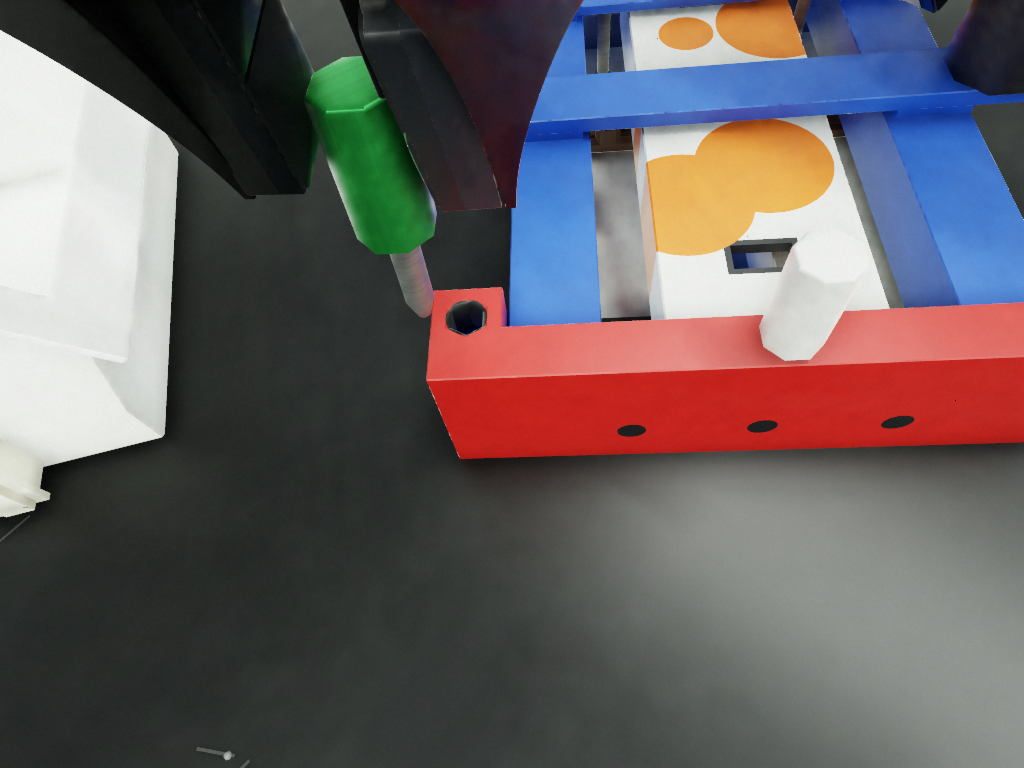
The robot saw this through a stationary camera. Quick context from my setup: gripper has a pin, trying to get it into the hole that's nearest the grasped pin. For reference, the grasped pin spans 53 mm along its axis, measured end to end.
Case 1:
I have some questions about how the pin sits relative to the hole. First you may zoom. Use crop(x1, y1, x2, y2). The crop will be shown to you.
crop(290, 190, 510, 410)
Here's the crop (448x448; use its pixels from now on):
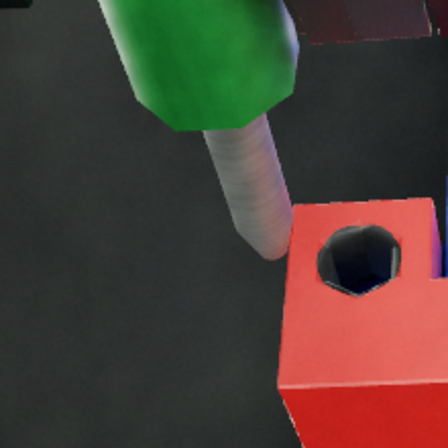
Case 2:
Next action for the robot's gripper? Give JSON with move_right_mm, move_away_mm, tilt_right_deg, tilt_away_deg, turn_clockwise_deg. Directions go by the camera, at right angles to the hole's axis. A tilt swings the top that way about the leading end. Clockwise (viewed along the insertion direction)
{"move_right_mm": 8.4, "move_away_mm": 0.6, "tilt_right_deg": -2, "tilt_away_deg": -3, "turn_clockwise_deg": 0}
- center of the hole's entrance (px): [359, 257]
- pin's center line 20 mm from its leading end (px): [230, 112]
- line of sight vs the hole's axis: 37°
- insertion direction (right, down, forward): [0.10, 0.49, 0.87]
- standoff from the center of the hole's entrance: 6 mm
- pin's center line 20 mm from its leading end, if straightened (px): [227, 122]
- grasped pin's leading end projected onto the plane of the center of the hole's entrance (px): [286, 285]
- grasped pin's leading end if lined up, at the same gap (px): [349, 222]
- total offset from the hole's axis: 8 mm
